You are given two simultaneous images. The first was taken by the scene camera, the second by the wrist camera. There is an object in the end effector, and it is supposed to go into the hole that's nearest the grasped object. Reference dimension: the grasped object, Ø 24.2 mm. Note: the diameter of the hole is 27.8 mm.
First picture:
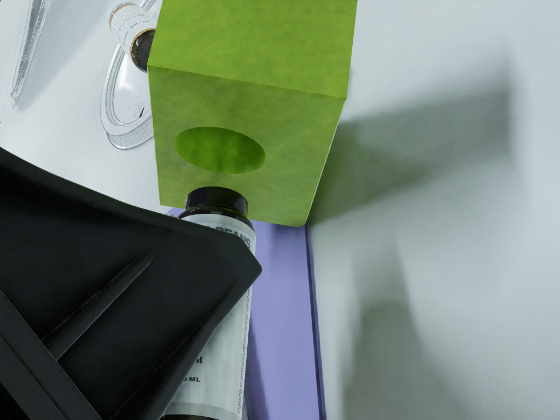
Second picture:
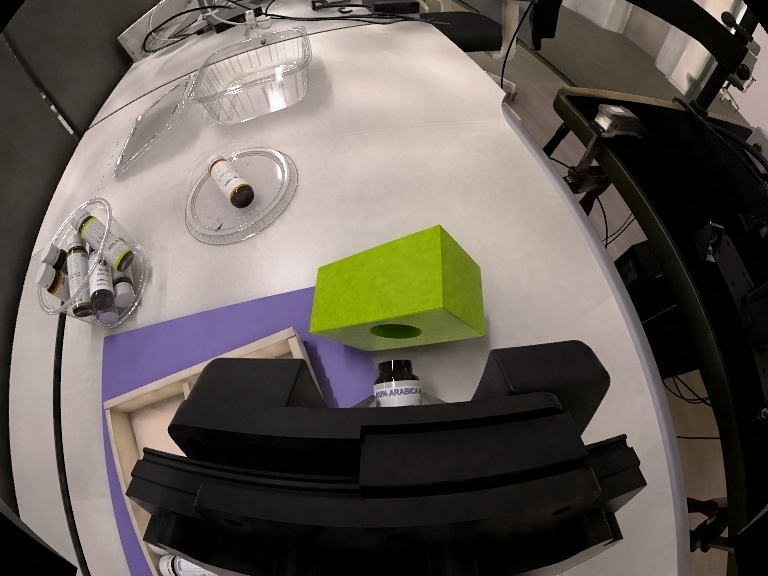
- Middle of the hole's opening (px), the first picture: (219, 151)
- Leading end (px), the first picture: (217, 203)
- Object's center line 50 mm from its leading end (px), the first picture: (198, 367)
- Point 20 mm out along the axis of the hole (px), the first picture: (208, 211)
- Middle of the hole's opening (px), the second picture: (395, 331)
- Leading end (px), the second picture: (395, 363)
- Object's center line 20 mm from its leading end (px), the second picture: (398, 401)
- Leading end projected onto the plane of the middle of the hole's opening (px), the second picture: (396, 333)
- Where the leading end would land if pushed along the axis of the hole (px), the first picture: (226, 154)

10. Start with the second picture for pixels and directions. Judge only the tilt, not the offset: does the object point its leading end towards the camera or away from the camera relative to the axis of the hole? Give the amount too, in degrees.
Away, 1°

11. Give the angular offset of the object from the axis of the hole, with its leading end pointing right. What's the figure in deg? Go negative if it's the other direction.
-8

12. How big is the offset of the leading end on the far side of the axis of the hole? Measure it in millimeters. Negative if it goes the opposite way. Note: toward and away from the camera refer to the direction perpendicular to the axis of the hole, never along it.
2

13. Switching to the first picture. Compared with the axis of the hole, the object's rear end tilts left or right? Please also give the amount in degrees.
Right, 3°
